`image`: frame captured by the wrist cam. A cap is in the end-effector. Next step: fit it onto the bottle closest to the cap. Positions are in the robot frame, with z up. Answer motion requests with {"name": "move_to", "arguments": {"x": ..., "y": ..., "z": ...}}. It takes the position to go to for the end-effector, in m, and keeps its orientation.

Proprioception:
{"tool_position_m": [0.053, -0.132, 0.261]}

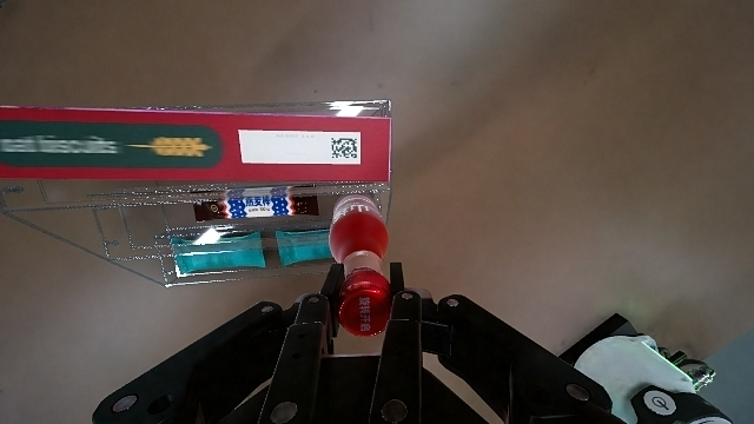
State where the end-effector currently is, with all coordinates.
[0.053, -0.132, 0.261]
